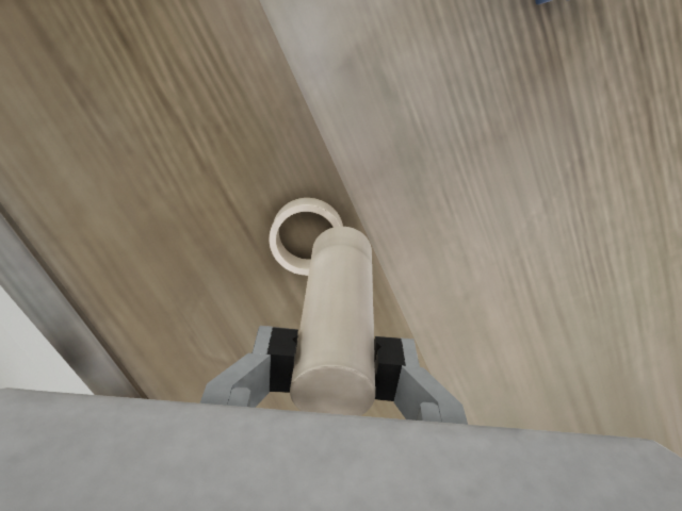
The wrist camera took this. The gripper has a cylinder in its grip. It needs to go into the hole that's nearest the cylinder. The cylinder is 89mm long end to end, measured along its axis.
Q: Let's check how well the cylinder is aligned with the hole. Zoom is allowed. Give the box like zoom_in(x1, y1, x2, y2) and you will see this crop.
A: zoom_in(200, 160, 480, 440)
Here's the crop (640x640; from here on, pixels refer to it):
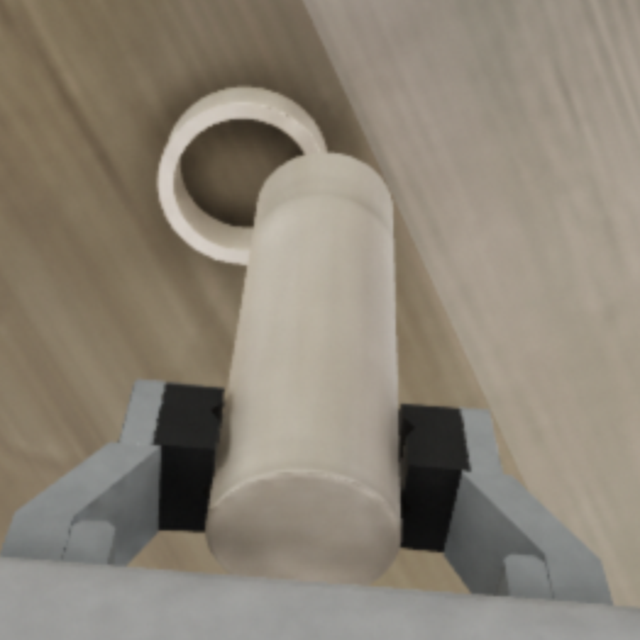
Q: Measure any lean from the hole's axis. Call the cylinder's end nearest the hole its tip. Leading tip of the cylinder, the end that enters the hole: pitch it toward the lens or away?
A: Away
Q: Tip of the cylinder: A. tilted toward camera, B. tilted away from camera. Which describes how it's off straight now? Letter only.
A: A
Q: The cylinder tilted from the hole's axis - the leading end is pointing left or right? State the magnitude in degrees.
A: Right, 1°
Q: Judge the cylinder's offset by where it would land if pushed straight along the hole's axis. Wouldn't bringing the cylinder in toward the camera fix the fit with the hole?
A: No
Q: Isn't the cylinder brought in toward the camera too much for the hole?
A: Yes
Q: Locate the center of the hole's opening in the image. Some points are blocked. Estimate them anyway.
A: [243, 186]
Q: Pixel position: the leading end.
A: [324, 208]
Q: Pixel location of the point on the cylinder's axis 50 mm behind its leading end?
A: [316, 363]
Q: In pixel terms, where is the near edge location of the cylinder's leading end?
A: [331, 150]
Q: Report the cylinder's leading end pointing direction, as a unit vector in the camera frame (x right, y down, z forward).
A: [0.03, -0.56, 0.83]
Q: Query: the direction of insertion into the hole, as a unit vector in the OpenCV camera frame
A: [0.00, -0.38, 0.93]
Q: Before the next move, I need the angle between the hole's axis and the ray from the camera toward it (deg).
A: 21°
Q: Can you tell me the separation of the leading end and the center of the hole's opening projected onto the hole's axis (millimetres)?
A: 18.4 mm
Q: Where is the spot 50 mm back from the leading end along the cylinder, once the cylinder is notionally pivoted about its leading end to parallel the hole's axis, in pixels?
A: [325, 314]
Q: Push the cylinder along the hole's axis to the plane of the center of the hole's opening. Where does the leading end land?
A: [324, 179]
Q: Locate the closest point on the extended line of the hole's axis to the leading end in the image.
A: [237, 215]
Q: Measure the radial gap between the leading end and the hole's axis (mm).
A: 19.0 mm
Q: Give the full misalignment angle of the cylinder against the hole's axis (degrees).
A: 12°
